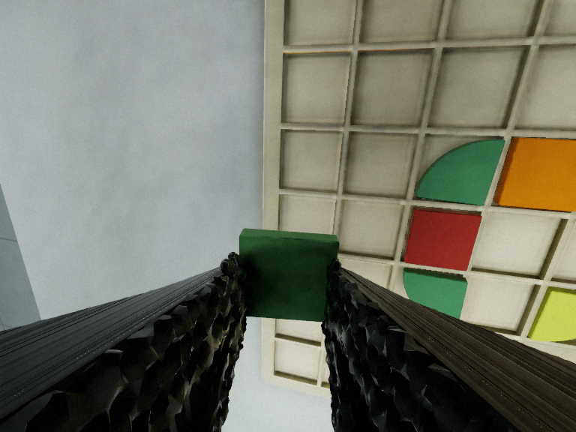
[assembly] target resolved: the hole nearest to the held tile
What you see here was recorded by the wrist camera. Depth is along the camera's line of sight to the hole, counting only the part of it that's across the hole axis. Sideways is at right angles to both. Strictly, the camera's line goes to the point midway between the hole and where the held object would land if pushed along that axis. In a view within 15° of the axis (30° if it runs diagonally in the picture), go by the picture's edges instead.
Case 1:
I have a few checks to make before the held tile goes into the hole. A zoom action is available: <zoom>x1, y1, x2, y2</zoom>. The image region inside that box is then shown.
<zoom>190, 90, 460, 360</zoom>
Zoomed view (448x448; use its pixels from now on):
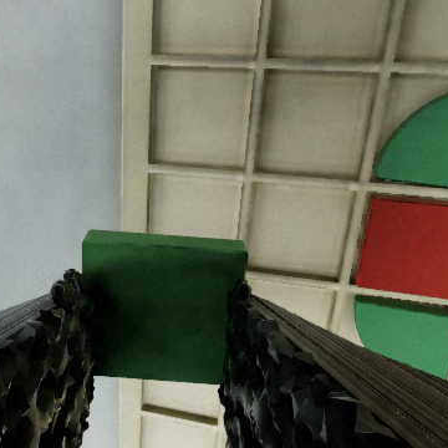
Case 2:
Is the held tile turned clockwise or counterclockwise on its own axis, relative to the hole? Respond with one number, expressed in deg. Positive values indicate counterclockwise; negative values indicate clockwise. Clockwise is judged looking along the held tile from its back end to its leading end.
-2
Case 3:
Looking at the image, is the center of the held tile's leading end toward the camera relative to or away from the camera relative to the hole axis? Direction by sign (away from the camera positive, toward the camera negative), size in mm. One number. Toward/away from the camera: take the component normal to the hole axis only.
-6.3
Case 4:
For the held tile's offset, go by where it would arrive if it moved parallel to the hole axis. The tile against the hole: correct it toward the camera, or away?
away
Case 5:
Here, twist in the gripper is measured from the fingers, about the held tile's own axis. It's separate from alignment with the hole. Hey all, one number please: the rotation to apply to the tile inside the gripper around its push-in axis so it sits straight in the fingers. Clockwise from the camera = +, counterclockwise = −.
-2°
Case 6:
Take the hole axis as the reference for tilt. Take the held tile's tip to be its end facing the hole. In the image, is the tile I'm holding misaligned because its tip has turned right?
No
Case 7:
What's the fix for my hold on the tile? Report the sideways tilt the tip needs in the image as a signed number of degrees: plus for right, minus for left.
11°
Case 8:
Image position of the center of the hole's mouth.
(191, 221)
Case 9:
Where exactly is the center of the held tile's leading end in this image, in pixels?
(161, 302)
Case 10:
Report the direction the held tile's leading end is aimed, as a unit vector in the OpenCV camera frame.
[0.03, -0.34, 0.94]
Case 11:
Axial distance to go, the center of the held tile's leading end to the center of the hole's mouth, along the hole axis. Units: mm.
54.8 mm
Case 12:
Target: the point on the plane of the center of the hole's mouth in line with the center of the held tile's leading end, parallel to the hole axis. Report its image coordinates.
(207, 206)
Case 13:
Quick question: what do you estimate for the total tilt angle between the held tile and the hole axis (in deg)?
12°
